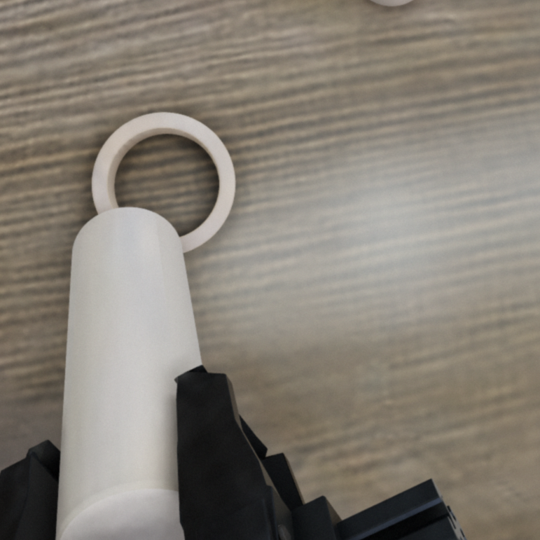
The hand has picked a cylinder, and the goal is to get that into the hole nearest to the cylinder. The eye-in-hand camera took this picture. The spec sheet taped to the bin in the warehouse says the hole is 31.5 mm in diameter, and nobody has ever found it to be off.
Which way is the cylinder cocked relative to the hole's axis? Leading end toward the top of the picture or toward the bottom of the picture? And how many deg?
Up, 31°
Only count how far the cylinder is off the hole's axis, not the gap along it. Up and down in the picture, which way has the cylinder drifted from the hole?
Down
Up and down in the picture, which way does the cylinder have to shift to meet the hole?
Up
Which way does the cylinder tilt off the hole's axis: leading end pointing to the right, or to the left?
Left
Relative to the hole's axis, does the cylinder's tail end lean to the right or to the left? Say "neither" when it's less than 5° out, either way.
Right
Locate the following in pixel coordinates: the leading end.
(127, 254)
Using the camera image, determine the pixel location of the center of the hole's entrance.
(163, 183)
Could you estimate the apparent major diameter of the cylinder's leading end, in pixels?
110 px
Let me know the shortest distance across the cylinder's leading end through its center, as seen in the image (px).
92 px
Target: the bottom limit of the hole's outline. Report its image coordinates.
(163, 240)
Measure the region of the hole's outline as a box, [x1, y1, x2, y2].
[107, 127, 219, 239]
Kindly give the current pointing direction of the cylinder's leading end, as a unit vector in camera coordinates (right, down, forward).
[-0.12, -0.46, 0.88]
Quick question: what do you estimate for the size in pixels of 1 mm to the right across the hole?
3.5
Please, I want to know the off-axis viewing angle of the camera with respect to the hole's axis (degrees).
5°
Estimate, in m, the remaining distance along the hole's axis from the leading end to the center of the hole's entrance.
Unclear from nearly end-on: about 0.0000 to 0.0210 m. A side view would settle it.
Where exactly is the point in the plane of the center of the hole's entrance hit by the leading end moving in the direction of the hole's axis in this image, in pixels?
(132, 252)
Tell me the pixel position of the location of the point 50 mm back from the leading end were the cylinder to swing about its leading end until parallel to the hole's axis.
(97, 263)
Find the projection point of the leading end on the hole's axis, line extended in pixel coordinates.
(160, 181)
